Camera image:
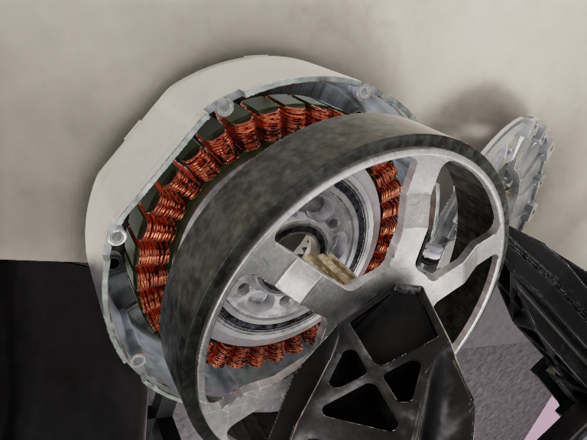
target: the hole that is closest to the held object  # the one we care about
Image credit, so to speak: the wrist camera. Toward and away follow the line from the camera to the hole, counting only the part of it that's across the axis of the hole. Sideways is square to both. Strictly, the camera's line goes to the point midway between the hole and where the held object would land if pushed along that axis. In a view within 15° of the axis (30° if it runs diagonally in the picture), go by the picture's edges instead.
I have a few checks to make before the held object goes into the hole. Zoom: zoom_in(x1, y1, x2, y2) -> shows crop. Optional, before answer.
zoom_in(220, 170, 390, 340)
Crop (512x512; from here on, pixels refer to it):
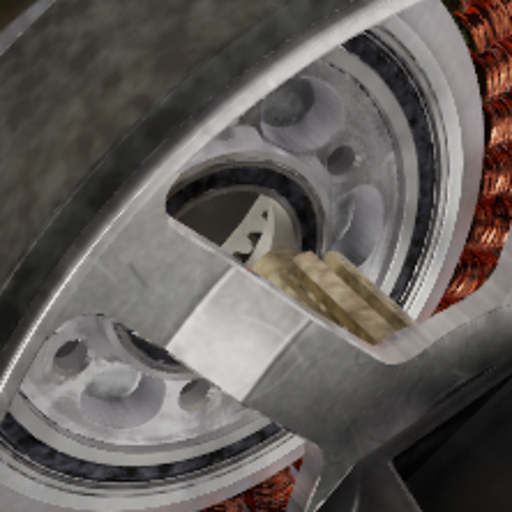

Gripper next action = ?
Move the held object 2.9 mm left and 3.3 mm toward the camera. Then push it straight in.

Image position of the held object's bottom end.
(275, 276)

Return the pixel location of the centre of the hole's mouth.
(221, 269)

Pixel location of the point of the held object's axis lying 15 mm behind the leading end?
(373, 372)

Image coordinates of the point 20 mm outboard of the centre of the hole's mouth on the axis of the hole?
(346, 401)

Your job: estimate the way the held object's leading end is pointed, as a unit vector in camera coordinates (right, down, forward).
[-0.49, -0.44, 0.75]

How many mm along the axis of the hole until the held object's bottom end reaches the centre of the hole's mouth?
2.0 mm

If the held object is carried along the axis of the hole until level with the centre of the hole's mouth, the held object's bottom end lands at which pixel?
(264, 264)
